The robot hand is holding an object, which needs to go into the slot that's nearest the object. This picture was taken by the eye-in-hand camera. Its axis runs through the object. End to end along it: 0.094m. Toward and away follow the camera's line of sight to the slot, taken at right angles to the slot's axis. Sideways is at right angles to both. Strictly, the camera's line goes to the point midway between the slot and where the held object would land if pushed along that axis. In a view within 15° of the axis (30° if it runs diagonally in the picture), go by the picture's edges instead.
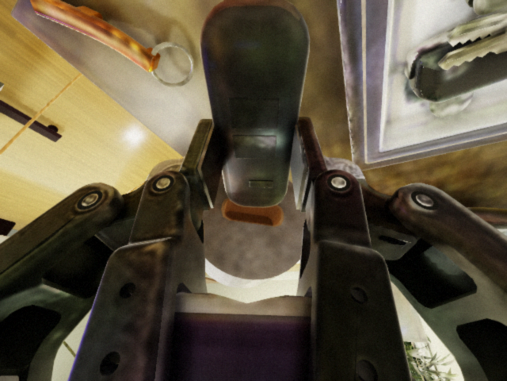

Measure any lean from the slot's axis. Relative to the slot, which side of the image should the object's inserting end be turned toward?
Left

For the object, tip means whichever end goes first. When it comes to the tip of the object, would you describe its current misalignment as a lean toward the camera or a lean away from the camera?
Toward

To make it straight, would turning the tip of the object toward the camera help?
No

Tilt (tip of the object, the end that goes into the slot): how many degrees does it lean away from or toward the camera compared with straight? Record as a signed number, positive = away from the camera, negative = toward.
-4.6°

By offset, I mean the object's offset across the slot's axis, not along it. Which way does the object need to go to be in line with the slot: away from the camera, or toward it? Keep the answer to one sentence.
It needs to go toward the camera.

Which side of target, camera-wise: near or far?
Far.

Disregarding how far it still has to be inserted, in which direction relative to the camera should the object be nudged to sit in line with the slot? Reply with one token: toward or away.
toward
